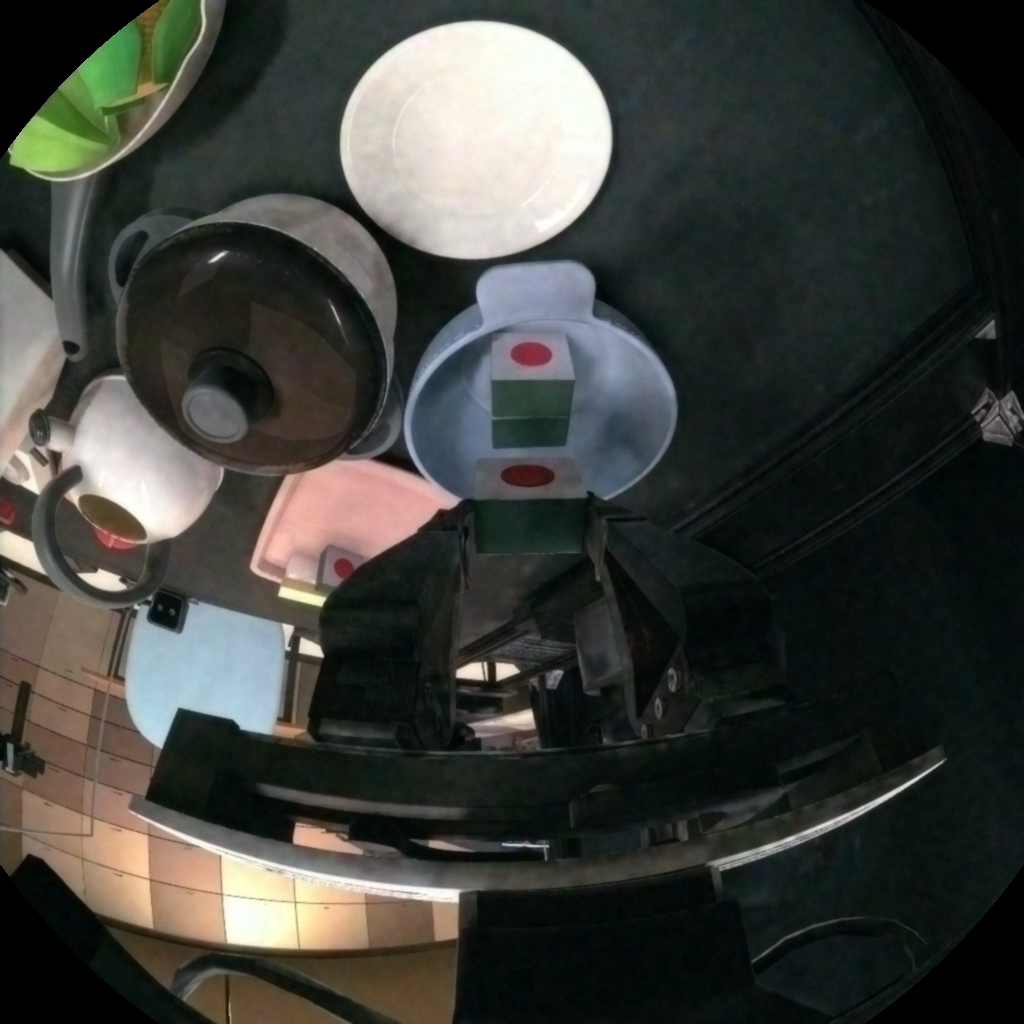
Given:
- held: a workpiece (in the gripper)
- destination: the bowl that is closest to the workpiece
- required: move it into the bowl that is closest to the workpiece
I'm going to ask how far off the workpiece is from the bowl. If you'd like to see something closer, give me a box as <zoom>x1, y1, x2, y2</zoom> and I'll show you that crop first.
<zoom>180, 180, 780, 780</zoom>
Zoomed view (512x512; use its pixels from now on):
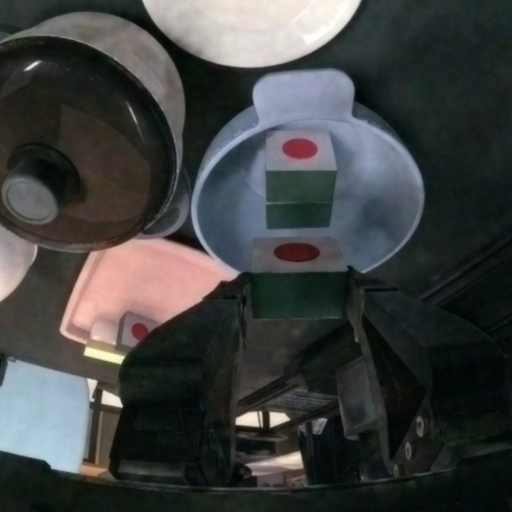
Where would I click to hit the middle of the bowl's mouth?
(311, 220)
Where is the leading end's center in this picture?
(293, 257)
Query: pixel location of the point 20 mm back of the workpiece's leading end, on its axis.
(296, 277)
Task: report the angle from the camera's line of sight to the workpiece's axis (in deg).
24
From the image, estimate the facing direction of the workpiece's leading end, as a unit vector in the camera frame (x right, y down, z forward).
[-0.03, -0.47, 0.88]
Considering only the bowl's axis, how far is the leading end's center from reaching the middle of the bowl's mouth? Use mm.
23.4 mm
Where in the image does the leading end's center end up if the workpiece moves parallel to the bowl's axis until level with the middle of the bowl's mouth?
(290, 220)
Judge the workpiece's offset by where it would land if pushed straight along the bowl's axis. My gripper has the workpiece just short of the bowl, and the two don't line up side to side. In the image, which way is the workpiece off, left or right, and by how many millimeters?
Left, 10.4 mm
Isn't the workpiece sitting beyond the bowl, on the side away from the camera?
No
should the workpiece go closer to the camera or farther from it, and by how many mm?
farther from the camera, 1.5 mm
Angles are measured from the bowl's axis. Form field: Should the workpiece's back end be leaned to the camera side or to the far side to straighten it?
The back end should be leaned 27° to the far side.
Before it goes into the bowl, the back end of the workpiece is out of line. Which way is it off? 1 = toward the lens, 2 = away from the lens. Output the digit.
1
